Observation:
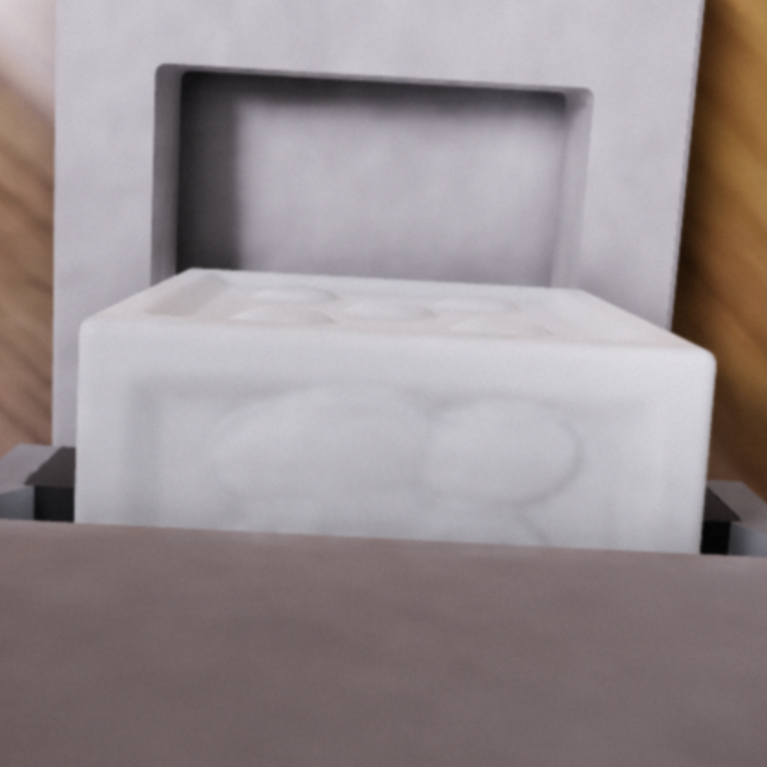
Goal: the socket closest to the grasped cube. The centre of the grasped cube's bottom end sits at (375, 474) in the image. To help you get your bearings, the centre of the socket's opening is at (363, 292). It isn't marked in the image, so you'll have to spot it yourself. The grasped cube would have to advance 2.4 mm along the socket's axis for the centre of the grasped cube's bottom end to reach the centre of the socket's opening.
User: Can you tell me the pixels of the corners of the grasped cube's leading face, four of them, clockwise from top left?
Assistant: (185, 266), (587, 289), (557, 674), (170, 655)
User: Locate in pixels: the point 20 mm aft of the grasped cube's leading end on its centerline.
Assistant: (377, 521)
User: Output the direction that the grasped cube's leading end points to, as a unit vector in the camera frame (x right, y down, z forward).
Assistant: [-0.01, -0.10, 0.99]
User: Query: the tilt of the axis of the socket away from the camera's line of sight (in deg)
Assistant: 9°
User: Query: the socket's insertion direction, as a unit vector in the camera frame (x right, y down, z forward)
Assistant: [-0.01, -0.16, 0.99]
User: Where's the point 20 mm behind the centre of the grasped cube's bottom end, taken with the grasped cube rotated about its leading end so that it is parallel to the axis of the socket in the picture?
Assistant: (377, 531)
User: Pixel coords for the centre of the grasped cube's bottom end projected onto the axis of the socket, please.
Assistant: (363, 295)
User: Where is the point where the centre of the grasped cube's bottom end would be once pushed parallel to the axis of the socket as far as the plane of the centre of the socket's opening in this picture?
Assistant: (375, 469)
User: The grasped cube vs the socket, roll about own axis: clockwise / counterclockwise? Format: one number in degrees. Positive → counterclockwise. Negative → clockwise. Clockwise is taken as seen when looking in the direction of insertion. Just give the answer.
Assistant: 0
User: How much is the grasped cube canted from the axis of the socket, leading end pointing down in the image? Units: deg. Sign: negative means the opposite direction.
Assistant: 3
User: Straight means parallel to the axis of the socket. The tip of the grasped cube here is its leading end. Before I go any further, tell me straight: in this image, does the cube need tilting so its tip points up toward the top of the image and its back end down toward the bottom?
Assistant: Yes
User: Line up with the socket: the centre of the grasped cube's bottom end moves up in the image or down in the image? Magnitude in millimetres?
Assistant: up, 25 mm
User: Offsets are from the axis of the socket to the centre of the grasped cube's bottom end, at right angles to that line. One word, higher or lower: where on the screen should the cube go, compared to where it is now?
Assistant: higher
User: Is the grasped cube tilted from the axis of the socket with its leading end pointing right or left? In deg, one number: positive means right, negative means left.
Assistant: 0
